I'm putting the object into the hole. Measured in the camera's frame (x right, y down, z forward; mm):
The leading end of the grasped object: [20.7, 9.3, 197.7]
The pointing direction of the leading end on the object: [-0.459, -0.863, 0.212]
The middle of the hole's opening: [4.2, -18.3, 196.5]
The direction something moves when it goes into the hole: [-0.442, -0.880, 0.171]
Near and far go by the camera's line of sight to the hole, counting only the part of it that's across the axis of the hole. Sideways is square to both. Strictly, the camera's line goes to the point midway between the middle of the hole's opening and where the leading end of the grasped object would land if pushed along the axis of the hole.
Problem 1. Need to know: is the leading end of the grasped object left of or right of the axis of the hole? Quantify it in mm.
1.9 mm right
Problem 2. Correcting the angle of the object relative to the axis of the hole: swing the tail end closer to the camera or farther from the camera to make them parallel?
Farther
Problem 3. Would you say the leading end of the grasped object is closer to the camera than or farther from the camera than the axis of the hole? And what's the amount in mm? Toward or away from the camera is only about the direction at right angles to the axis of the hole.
6.9 mm farther
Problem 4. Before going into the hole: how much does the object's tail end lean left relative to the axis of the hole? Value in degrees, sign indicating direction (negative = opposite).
-1
